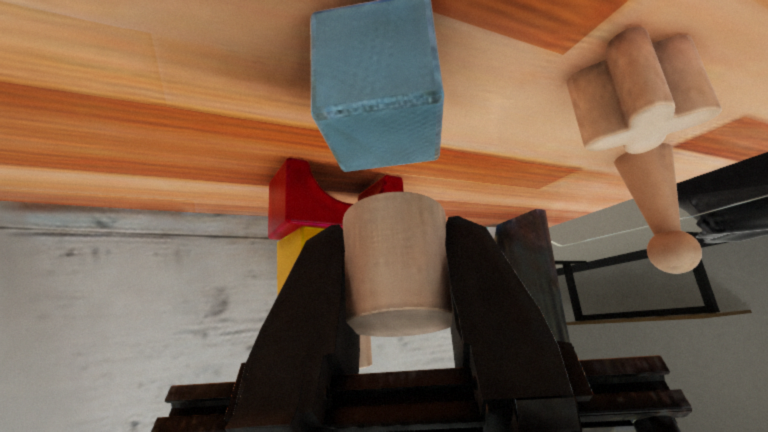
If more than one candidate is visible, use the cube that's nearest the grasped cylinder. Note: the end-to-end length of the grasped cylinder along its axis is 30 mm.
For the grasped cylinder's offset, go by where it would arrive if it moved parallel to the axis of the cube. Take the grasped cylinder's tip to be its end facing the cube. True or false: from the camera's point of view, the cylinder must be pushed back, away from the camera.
False

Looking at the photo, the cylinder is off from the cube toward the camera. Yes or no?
No

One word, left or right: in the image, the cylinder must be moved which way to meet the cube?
left

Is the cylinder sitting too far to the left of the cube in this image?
No

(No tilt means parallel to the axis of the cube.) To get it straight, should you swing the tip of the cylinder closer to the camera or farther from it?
closer
